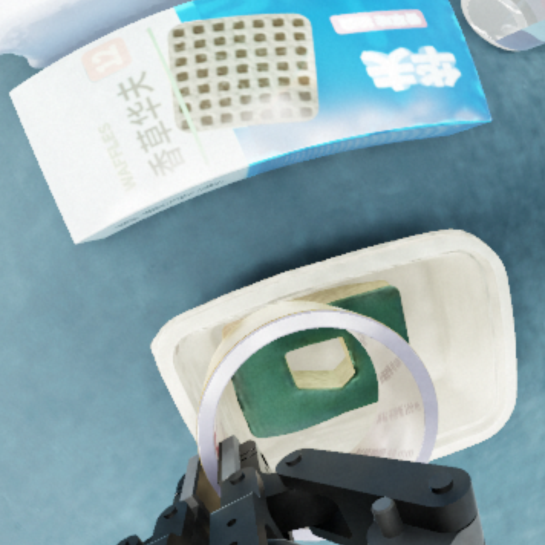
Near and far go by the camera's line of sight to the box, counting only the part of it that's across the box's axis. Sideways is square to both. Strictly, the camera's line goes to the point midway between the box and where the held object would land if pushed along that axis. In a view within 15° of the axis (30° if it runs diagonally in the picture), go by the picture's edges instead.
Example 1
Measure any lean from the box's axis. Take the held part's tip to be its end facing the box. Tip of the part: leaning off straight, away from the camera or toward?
Away

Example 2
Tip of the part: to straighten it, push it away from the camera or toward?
Toward

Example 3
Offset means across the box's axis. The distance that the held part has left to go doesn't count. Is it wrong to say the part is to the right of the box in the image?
Yes

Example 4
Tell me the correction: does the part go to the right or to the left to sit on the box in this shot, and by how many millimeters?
To the right, 30 millimeters

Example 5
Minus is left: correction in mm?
30 mm

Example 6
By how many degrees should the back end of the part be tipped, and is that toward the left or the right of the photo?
5°, toward the left.

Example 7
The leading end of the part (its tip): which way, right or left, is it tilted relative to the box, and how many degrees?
Left, 5°

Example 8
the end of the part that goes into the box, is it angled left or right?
left
